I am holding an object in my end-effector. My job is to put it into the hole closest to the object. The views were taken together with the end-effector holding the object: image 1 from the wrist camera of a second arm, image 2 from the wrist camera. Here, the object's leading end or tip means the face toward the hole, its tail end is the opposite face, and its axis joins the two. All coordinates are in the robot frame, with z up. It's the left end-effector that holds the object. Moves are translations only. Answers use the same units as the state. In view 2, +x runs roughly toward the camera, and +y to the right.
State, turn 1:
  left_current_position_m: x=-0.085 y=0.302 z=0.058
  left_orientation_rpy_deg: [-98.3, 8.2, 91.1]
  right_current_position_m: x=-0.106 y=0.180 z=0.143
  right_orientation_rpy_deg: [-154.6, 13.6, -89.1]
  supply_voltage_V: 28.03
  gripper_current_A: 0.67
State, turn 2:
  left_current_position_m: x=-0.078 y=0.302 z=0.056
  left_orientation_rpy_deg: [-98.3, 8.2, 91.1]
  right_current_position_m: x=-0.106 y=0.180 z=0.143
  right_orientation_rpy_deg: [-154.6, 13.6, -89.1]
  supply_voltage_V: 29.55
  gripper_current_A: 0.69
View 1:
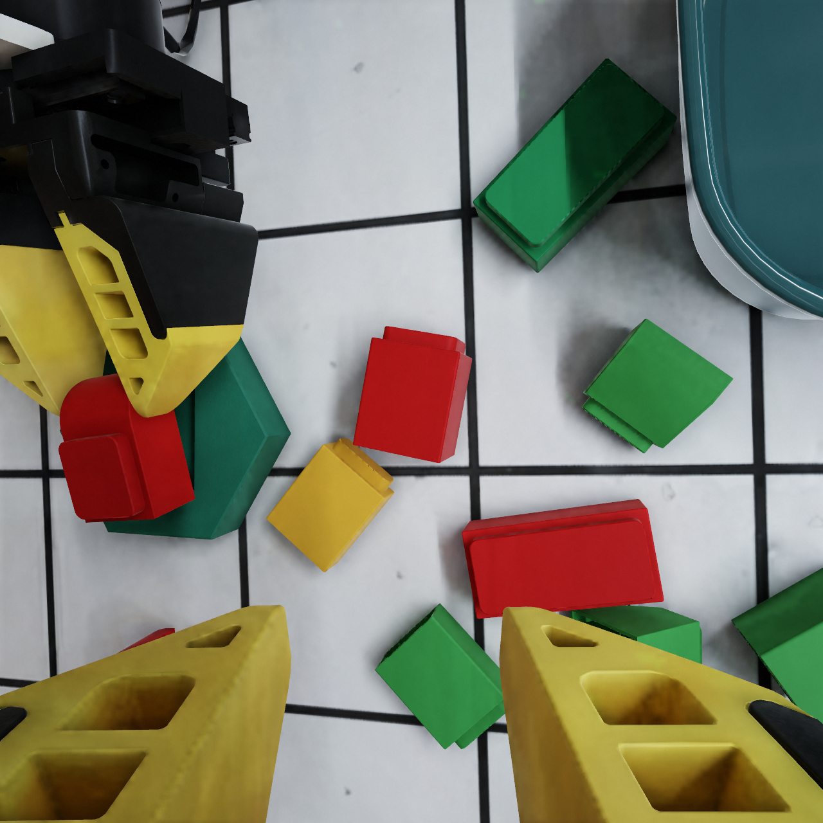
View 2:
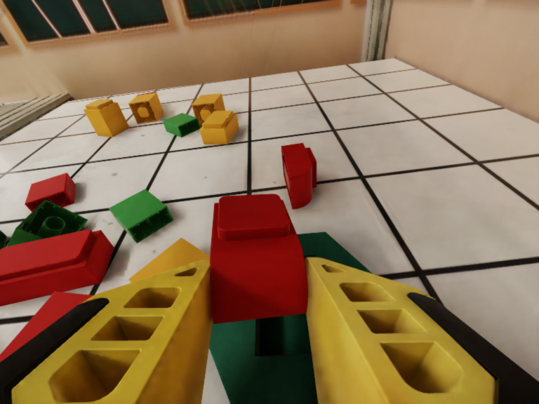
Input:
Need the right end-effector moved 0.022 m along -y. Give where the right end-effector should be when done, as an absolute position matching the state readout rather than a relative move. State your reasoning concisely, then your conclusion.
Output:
Now at x=-0.106 y=0.180 z=0.143
Move by x=0.000 y=-0.022 z=0.000
x: -0.106 + 0.000 = -0.106
y: 0.180 - 0.022 = 0.158
z: 0.143 + 0.000 = 0.143
Answer: x=-0.106 y=0.158 z=0.143

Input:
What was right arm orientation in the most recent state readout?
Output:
[-154.6, 13.6, -89.1]

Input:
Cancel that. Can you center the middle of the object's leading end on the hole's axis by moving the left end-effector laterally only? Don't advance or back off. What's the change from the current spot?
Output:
x=0.000 y=0.014 z=0.000
